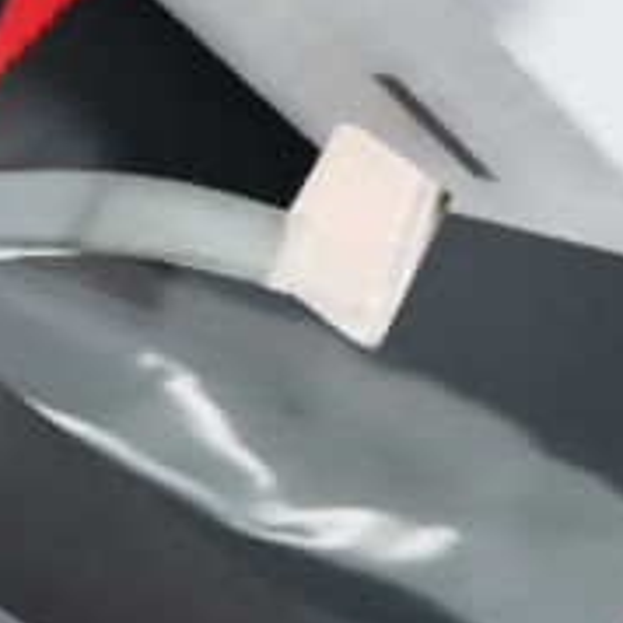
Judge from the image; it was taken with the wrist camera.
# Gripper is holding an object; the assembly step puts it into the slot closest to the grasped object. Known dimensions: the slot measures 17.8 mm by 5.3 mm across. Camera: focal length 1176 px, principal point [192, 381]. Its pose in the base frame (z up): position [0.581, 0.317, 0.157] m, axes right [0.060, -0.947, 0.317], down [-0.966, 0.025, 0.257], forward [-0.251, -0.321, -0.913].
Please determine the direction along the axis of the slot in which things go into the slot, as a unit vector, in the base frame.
[0.81, -0.59, 0.00]
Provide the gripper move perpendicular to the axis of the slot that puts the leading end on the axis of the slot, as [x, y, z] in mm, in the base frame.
[0.4, 0.6, 2.1]
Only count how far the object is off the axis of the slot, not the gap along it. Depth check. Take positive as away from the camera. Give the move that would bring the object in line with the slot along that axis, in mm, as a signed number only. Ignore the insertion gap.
-2.3
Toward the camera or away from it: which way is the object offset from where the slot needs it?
Away
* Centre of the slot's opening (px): [436, 129]
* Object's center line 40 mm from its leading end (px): [184, 452]
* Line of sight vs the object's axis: 76.0°
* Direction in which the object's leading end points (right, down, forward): [0.61, -0.79, -0.01]
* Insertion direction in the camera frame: [0.61, -0.80, -0.01]
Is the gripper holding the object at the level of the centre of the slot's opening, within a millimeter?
No
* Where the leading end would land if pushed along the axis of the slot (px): [431, 132]
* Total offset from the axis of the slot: 2.3 mm
